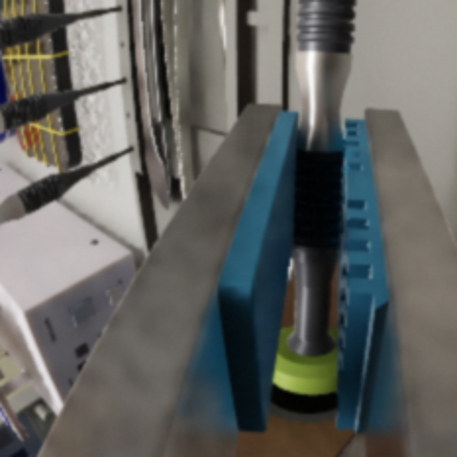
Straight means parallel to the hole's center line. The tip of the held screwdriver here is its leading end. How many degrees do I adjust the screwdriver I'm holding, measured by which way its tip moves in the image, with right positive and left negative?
2°
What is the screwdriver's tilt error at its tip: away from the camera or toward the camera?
The tip is off by 11° toward the camera.
